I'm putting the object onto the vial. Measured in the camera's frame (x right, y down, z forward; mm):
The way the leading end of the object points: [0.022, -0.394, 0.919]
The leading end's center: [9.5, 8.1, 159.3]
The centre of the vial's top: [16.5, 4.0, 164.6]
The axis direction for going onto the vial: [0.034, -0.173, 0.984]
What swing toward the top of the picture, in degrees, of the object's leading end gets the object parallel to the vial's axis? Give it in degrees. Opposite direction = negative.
-13
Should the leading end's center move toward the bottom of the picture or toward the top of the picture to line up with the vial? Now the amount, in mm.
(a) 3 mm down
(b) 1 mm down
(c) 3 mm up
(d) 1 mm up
c
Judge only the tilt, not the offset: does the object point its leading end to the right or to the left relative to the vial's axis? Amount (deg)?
Left, 1°
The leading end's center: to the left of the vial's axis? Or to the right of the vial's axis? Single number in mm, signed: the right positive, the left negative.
-7
